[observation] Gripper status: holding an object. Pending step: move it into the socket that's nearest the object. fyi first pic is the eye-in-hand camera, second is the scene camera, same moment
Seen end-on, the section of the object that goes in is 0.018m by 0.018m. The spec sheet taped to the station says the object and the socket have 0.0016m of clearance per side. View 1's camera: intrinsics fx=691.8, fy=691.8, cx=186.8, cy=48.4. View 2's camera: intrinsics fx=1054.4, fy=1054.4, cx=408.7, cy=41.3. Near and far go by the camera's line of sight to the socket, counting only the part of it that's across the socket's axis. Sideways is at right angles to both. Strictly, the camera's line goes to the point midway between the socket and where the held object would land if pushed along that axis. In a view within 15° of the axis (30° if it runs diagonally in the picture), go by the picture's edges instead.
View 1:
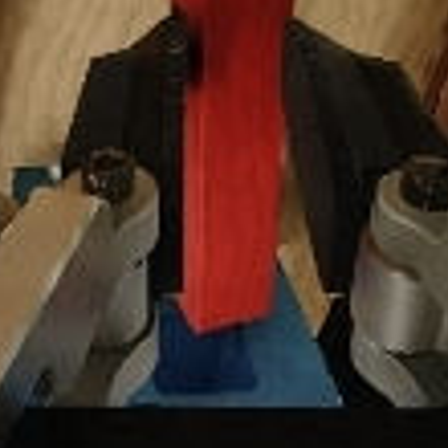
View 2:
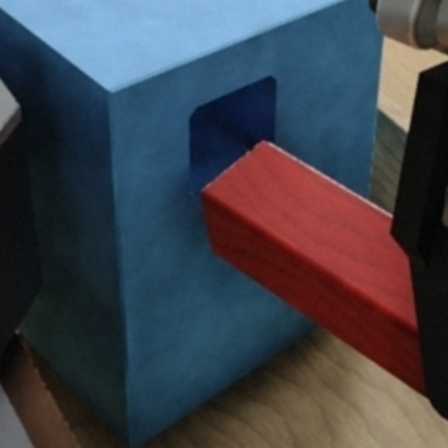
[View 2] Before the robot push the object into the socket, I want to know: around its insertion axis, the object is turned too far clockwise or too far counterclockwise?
Too far counterclockwise
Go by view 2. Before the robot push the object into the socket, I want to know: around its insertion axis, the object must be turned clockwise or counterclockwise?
Clockwise
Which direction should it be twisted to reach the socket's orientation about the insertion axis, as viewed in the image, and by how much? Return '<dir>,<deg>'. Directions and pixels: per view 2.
clockwise,11
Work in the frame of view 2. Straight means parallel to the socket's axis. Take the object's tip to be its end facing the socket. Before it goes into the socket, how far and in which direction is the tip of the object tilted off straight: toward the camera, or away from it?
5° toward the camera
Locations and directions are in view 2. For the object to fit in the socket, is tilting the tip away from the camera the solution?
Yes
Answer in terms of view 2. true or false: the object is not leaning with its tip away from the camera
true
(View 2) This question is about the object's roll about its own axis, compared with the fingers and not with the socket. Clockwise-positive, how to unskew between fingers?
+21°
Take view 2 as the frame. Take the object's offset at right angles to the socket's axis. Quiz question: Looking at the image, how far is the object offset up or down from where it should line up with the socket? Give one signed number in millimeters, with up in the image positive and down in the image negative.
-9 mm
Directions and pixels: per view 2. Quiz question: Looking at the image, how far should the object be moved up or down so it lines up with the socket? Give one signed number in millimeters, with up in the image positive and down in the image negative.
+9 mm
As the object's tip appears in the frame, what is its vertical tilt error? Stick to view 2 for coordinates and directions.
Tip tilted down
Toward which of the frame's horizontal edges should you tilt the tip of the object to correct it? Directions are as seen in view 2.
Toward the top edge
